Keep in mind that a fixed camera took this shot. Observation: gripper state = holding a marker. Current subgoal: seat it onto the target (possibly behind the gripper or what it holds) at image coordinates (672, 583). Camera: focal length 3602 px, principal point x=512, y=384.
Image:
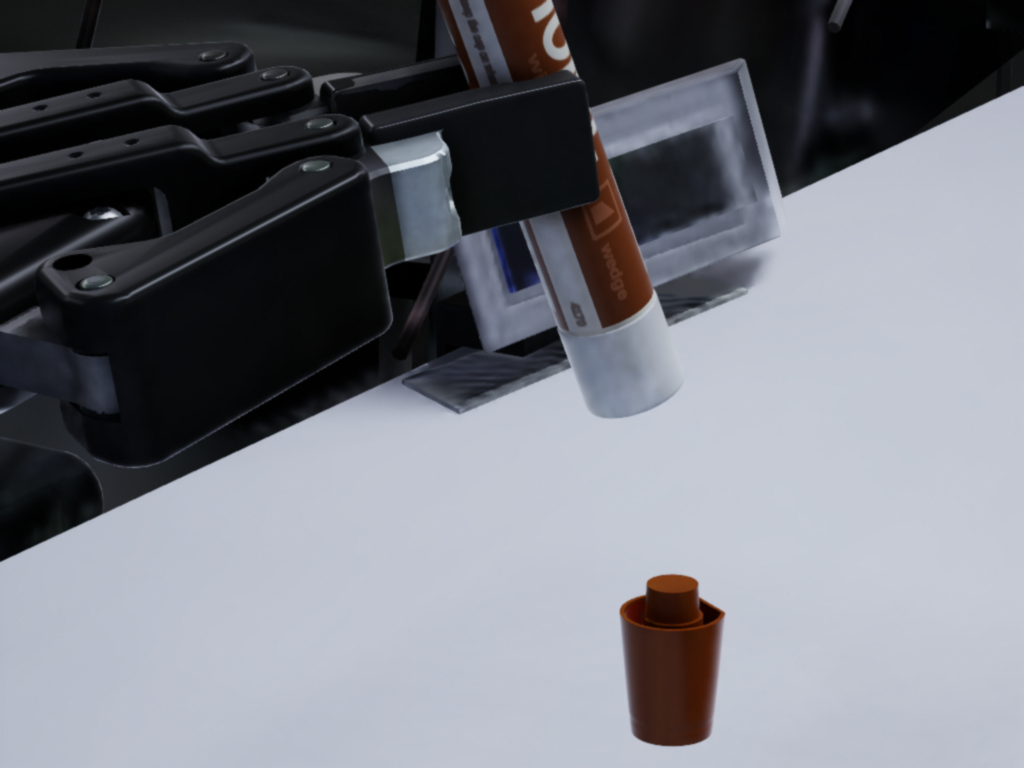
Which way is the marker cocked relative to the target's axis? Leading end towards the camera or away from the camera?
Away
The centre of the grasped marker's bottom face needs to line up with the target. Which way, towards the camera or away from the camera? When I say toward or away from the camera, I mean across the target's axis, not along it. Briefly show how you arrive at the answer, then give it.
Leading end at x=635, y=390, target at x=672, y=583
Gap along the axis ≈ 37.6 mm
Pushed straight on, it lands at x=634, y=596
Its miss has a component of 12.9 px towards the camera
Scale that way ≈ 2.04 px/mm
Offset = 12.9 / 2.04 = 6.3 mm
=> Away
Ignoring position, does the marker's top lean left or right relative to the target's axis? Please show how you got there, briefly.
Leading end at x=635, y=390
50 mm back along its center line: x=543, y=136
If it were straight, that would be at x=636, y=105
The difference has a component of 91.4 px left
At about 6.03 px/mm, that's 91.4 / 6.03 = 15.2 mm
Its top leans asin(15.2 / 50) = 18° that way, so its leading end points right
=> Left
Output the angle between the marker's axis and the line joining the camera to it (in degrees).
63°
